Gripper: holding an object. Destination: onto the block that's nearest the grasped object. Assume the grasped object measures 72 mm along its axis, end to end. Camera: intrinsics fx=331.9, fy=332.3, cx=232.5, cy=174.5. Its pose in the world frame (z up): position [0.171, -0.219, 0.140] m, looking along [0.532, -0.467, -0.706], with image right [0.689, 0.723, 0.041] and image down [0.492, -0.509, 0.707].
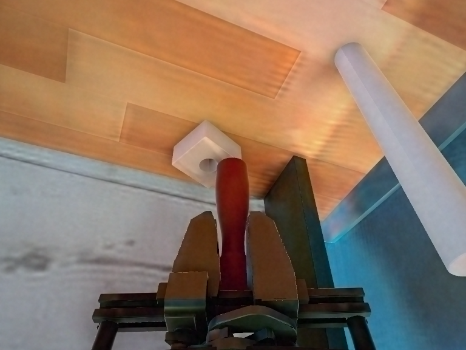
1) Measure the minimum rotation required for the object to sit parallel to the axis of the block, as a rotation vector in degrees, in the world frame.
[-6, -4, 0]
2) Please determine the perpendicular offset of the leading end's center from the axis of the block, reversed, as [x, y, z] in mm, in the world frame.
[-7.0, -13.2, 0.0]
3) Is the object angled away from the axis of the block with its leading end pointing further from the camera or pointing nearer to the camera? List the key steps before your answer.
If it were straight, the object would be seen about 44° from end-on
It's seen about 51° from end-on
Its rear end leans 51 - 44 = 7° further from the camera, so its leading end points nearer to the camera
Final answer: nearer
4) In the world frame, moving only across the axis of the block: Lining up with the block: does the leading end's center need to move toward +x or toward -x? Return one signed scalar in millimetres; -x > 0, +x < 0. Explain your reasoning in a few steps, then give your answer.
Move to the right ≈ -14.3 mm, along [0.70, 0.71, 0.00]
Move further from the camera ≈ 4.3 mm, along [0.71, -0.70, 0.00]
x: -14.3 × 0.7 + 4.3 × 0.71 = -7.0 mm
Final answer: 7.0
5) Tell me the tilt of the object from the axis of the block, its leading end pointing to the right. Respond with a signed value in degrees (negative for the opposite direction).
1
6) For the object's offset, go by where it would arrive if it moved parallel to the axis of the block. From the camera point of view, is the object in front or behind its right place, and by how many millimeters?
In front, 4.3 mm
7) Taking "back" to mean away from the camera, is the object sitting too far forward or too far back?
too far forward
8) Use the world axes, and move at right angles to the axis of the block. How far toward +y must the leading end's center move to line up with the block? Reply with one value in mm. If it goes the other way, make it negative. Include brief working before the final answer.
Move to the right ≈ -14.3 mm, along [0.70, 0.71, 0.00]
Move further from the camera ≈ 4.3 mm, along [0.71, -0.70, 0.00]
y: -14.3 × 0.71 + 4.3 × -0.7 = -13.2 mm
Final answer: -13.2
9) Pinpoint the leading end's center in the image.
(232, 167)
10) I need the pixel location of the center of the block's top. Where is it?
(207, 164)
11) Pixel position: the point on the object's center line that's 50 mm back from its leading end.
(233, 249)
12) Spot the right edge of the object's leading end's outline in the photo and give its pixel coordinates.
(247, 167)
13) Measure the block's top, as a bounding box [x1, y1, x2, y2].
[170, 136, 242, 189]
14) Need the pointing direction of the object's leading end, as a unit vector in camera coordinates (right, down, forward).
[-0.01, -0.79, 0.62]
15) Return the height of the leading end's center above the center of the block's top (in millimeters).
6.6 mm
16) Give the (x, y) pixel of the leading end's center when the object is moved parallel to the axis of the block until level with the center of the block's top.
(231, 159)
